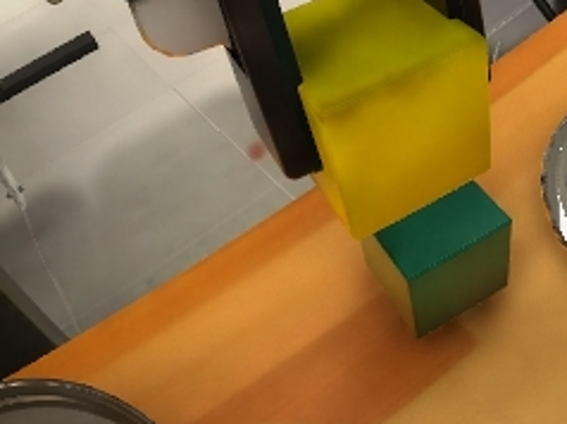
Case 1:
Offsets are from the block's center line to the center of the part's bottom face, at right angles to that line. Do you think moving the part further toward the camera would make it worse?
Yes
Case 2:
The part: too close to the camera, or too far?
Too close
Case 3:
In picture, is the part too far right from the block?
No
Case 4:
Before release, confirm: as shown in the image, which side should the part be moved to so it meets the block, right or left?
Right
